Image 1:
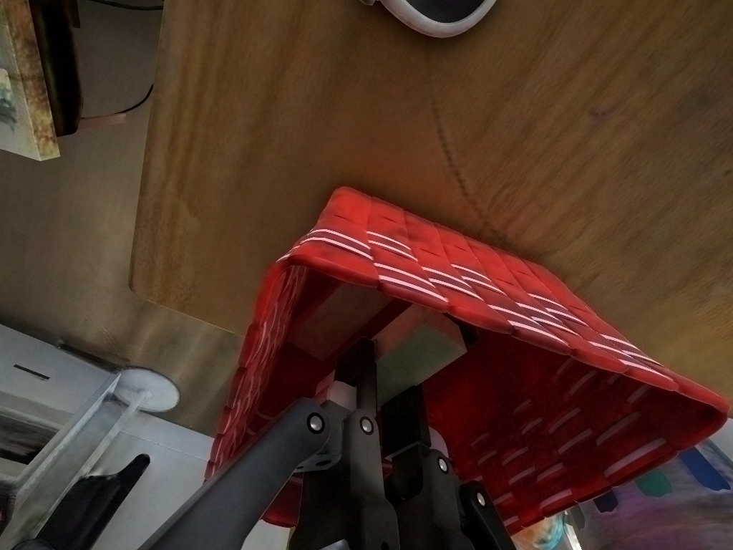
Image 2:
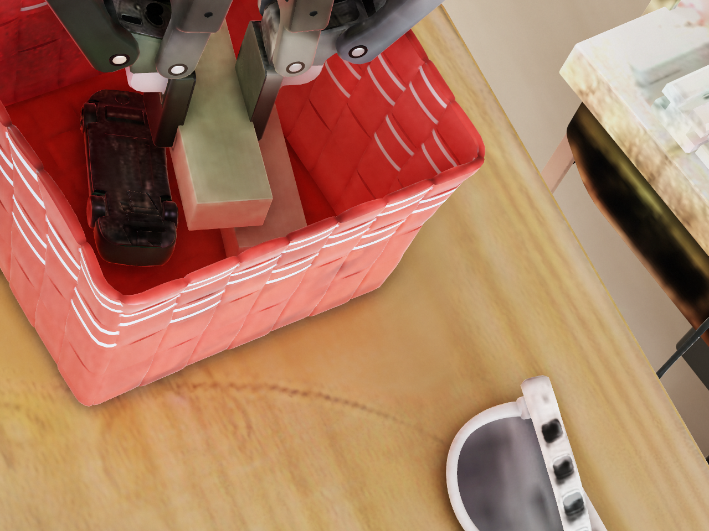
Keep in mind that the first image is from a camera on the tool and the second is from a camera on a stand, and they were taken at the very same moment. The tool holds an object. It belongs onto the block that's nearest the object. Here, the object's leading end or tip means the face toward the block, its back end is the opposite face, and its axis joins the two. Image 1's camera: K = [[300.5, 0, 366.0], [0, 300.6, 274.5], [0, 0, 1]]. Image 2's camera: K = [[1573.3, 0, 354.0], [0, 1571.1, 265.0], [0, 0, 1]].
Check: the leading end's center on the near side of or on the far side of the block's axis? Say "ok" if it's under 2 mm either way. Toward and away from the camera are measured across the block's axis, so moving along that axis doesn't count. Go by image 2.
near side
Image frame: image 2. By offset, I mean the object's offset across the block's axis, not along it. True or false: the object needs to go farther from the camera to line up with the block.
True
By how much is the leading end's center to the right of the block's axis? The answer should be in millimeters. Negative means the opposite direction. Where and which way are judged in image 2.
-18.0
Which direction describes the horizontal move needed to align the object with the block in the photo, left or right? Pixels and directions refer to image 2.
Right
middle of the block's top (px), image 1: (345, 313)
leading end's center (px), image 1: (381, 357)
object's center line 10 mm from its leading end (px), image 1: (382, 374)
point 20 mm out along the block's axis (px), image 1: (341, 341)
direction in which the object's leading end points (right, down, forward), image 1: [0.03, -0.55, 0.84]
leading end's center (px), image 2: (201, 129)
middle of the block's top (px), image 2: (252, 151)
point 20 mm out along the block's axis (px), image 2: (265, 115)
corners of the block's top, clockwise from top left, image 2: (194, 63), (265, 61), (313, 243), (237, 248)
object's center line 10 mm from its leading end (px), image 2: (207, 111)
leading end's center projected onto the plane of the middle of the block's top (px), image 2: (191, 162)
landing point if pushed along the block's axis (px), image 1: (381, 330)
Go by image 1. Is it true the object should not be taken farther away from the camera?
Yes
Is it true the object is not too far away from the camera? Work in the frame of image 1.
No
